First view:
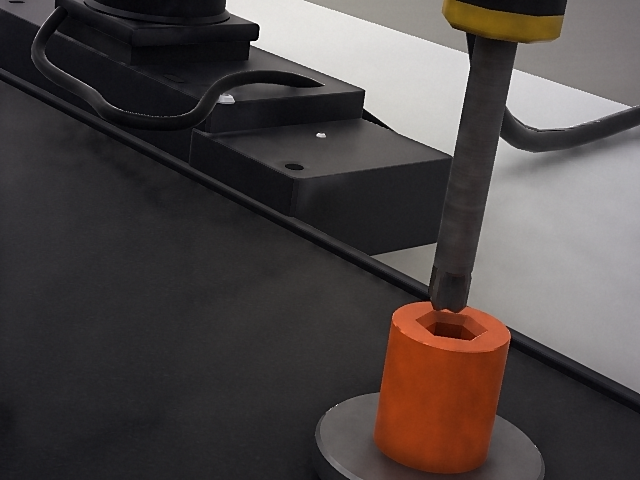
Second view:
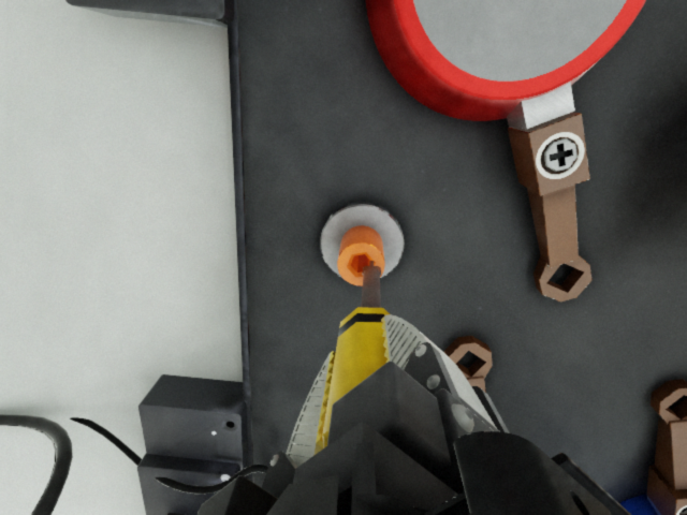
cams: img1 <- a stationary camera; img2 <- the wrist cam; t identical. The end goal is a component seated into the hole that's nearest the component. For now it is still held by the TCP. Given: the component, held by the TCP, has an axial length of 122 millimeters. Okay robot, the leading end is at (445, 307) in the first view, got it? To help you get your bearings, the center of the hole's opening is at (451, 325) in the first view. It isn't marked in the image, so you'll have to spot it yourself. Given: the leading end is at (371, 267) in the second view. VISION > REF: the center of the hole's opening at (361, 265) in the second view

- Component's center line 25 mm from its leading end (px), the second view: (371, 287)
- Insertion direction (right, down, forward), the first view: [-0.13, 0.93, 0.34]
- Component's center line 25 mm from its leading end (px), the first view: (465, 204)
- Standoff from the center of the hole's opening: 6.5 mm
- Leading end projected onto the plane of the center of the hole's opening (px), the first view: (440, 333)
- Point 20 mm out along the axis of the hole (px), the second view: (360, 280)
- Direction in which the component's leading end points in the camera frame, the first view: [-0.15, 0.93, 0.33]
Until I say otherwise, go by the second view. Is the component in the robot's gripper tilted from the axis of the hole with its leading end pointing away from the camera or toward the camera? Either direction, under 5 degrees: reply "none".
none
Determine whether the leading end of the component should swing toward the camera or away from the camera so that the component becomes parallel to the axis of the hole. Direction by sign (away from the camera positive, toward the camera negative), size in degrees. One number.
0
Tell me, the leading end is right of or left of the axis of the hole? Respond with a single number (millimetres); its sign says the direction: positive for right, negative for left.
6.2
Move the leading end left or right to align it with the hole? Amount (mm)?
Left, 6.2 mm
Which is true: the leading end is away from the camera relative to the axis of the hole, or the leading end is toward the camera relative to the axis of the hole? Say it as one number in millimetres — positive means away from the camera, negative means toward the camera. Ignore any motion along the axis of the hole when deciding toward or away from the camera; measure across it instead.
-1.6
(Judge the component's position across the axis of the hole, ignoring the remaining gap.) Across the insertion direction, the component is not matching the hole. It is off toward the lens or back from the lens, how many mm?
Toward the lens, 1.6 mm.
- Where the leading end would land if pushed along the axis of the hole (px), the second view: (371, 262)
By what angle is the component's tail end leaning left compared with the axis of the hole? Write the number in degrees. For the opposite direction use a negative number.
1
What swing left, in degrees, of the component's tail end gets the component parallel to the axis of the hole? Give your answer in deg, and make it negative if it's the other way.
-1
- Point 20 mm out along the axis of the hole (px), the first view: (465, 245)
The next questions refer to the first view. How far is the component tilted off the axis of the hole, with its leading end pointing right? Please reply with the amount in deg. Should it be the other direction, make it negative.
-1
